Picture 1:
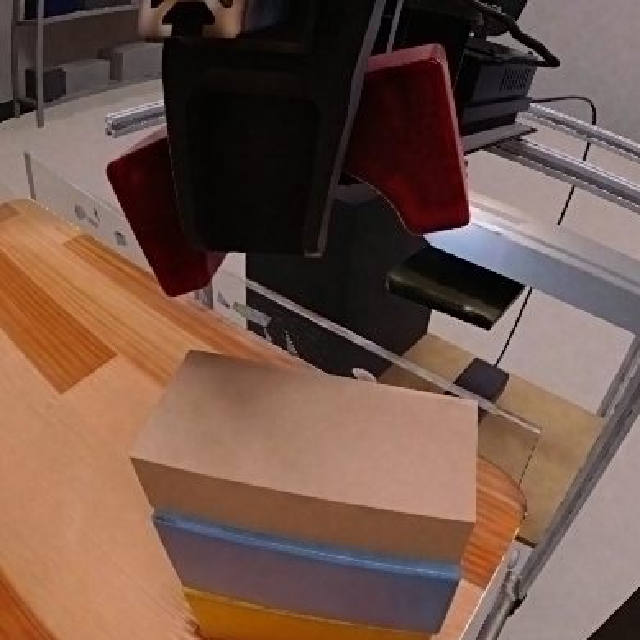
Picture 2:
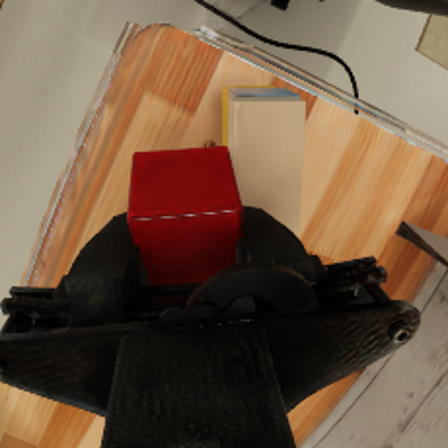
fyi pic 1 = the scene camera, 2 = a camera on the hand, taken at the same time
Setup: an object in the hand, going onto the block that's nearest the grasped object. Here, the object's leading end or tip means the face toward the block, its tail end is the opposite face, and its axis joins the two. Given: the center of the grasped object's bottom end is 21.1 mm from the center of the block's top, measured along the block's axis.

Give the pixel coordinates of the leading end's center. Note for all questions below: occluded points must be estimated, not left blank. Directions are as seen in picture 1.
(318, 228)
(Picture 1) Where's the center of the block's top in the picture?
(310, 426)
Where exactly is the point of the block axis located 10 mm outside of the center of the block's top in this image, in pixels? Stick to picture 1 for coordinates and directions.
(311, 384)
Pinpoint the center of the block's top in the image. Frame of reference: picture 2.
(268, 175)
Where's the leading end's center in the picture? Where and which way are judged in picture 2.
(188, 215)
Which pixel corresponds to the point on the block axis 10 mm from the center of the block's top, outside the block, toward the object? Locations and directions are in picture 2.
(273, 182)
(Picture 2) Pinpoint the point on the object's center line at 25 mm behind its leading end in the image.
(191, 271)
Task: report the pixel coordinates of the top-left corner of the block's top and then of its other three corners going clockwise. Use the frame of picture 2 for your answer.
(233, 100), (306, 100), (298, 240), (230, 244)
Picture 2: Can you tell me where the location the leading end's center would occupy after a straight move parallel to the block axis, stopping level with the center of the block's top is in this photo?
(187, 195)
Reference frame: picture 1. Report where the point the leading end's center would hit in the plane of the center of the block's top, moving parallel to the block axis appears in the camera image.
(312, 314)
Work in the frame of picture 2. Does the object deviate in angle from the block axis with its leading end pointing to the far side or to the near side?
Near side
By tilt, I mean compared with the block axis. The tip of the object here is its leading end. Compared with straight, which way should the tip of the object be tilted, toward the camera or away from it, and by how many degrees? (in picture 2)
Away from the camera, 21.9°
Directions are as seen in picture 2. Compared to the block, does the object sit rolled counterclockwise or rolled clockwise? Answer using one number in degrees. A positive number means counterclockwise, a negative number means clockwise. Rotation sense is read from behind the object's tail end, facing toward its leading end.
+5.2
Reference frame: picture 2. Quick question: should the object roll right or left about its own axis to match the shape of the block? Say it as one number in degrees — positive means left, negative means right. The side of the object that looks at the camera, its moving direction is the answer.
-5.2
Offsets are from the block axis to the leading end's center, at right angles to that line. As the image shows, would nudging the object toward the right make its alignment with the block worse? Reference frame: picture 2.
No
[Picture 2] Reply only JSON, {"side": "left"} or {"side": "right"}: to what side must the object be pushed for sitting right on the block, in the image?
{"side": "right"}
